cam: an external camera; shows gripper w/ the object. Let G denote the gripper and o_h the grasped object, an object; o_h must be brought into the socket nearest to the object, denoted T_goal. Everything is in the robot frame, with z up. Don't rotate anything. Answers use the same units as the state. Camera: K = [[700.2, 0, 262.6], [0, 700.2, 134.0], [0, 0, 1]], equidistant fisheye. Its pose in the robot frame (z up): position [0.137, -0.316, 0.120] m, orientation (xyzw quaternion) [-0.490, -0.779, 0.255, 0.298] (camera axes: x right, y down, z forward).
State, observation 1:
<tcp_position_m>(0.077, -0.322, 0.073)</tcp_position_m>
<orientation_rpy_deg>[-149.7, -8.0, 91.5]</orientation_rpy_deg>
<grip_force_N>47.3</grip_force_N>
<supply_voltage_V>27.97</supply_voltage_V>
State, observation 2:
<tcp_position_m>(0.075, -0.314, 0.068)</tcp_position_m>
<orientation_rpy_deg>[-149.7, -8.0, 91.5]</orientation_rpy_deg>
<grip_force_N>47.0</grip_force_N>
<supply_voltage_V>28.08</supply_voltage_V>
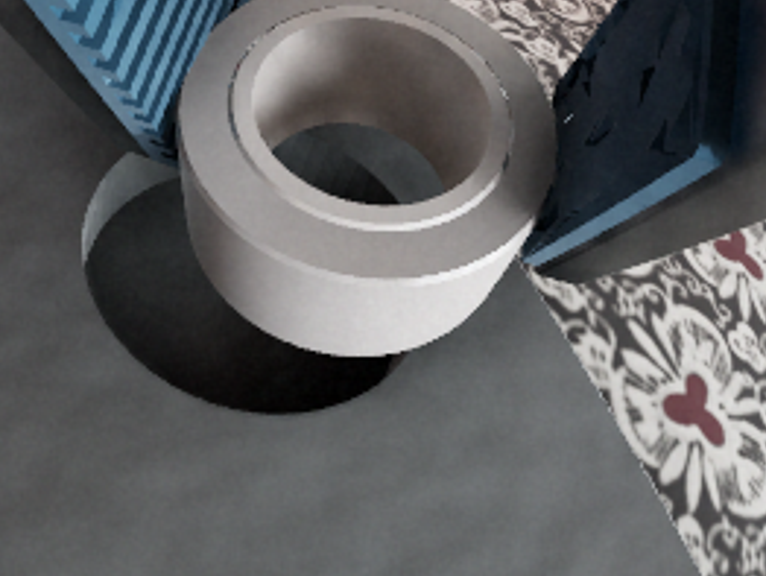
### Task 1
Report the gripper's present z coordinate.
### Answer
0.068
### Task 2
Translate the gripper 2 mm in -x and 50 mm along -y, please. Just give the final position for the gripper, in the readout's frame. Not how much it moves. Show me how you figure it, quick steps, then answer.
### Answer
Now at (0.075, -0.314, 0.068)
Move by (-0.002, -0.050, 0.000)
x: 0.075 - 0.002 = 0.073
y: -0.314 - 0.050 = -0.364
z: 0.068 + 0.000 = 0.068
So: (0.073, -0.364, 0.068)
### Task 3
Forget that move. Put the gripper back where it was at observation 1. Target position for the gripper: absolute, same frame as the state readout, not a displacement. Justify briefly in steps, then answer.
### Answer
Now at (0.075, -0.314, 0.068)
Move by (0.002, -0.008, 0.005)
x: 0.075 + 0.002 = 0.077
y: -0.314 - 0.008 = -0.322
z: 0.068 + 0.005 = 0.073
So: (0.077, -0.322, 0.073)
